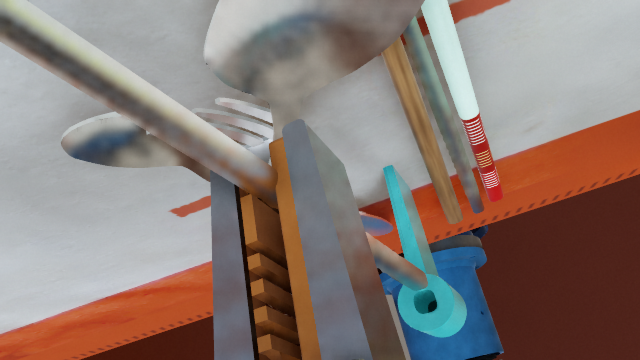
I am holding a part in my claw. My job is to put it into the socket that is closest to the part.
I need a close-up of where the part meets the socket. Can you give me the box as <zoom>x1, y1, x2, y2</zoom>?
<zoom>380, 240, 480, 340</zoom>
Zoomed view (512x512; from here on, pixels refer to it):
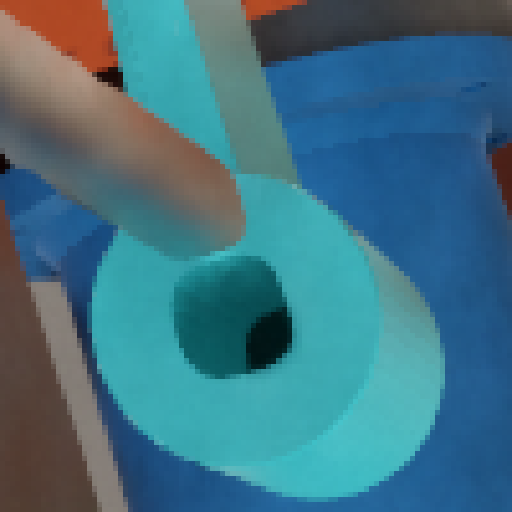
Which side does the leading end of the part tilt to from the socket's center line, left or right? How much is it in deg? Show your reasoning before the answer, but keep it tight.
Leading end at (200, 212)
20 mm back along its center line: (102, 149)
If it were straight, that would be at (118, 153)
The difference has a component of 16.8 px left
At about 19.32 px/mm, that's 16.8 / 19.32 = 0.9 mm
Its tail end leans asin(0.9 / 20) = 3° that way, so its leading end points right
=> Right, 3°
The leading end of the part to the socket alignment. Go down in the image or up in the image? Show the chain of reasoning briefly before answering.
Leading end at (200, 212), socket at (231, 316)
Gap along the axis ≈ 21.6 mm
Pushed straight in, it lands at (271, 264)
Its miss has a component of 50.3 px up in the image
Scale that way ≈ 16.11 px/mm
Offset = 50.3 / 16.11 = 3.1 mm
=> Down
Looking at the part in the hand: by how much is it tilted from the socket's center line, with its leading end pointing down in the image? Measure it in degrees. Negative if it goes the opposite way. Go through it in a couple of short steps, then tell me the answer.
Leading end at (200, 212)
20 mm back along its center line: (102, 149)
If it were straight, that would be at (118, 153)
The difference has a component of 6.0 px up in the image
At about 19.58 px/mm, that's 6.0 / 19.58 = 0.3 mm
Its tail end leans asin(0.3 / 20) = 1° that way, so its leading end points down in the image
=> 1
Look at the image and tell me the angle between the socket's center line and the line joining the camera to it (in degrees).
13°
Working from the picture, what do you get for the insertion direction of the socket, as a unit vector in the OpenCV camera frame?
[0.35, 0.30, 0.89]
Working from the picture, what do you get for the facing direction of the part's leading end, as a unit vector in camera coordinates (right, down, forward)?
[0.39, 0.31, 0.87]
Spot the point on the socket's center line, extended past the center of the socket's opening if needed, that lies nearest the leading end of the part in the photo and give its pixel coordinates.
(156, 270)
